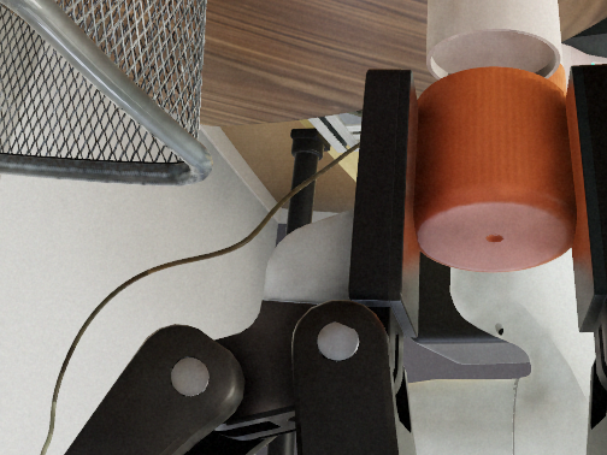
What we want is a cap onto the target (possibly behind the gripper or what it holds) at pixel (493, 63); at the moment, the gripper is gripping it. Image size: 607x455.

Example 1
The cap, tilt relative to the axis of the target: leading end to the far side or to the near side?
Far side

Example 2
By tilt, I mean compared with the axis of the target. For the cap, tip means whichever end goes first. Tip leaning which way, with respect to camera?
Away from the camera.

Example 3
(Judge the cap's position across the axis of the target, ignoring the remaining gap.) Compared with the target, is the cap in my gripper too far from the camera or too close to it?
It's too far from the camera.

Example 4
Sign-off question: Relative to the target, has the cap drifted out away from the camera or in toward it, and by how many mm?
Out away from the camera, 3 mm

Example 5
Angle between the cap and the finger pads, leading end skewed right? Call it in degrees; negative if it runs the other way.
1

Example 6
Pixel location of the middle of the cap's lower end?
[492, 117]

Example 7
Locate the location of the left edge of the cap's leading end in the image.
[414, 117]

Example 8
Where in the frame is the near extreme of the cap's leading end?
[491, 65]

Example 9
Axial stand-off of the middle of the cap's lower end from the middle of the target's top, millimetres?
9 mm

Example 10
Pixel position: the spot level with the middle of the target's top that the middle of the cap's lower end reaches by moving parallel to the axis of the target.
[491, 72]

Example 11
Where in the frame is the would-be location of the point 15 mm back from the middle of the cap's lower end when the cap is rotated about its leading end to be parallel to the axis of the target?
[494, 197]
